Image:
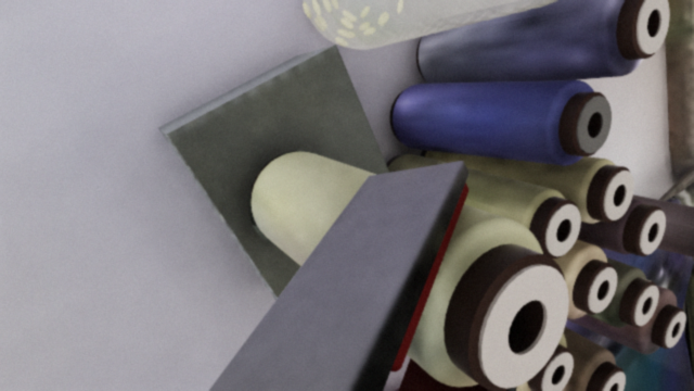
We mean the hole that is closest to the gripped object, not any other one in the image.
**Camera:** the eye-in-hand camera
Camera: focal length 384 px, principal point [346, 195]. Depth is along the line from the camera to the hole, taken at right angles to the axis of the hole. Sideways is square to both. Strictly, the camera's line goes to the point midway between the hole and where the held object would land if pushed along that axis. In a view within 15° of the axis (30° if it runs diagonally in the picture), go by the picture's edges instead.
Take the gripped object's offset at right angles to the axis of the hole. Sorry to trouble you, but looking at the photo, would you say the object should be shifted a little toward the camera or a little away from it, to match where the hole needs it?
away
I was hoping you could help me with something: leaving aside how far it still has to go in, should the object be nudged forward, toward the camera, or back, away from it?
back
